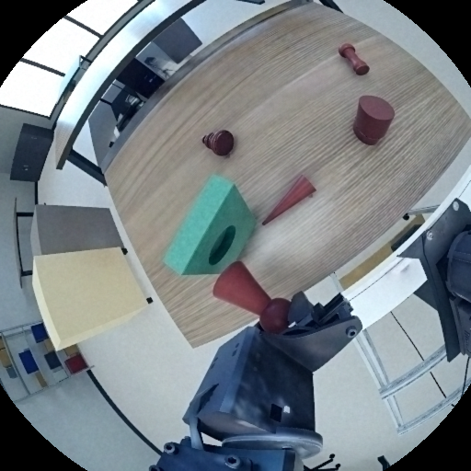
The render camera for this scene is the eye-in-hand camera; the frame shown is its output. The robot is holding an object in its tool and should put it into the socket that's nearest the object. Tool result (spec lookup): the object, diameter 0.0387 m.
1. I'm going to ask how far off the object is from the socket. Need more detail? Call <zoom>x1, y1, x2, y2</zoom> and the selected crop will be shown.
<zoom>180, 170, 360, 350</zoom>
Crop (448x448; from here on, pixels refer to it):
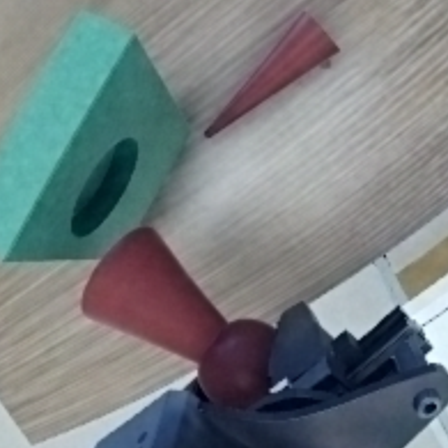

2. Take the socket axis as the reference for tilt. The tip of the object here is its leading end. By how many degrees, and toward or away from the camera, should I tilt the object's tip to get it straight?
7 degrees, toward the camera.

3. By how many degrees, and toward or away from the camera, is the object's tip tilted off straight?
7 degrees, away from the camera.

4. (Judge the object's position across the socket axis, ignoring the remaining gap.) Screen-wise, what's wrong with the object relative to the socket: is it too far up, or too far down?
It's too far down on the screen.

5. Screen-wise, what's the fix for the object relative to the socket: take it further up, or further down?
Take it further up on the screen.

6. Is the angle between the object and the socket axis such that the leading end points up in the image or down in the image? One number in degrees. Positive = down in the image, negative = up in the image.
-4

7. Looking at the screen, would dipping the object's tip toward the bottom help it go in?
Yes
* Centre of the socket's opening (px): (106, 188)
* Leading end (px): (116, 270)
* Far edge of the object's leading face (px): (132, 276)
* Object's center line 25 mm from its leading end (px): (174, 312)
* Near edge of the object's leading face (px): (96, 261)
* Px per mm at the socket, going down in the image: 2.8
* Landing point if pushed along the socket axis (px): (75, 243)
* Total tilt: 8°
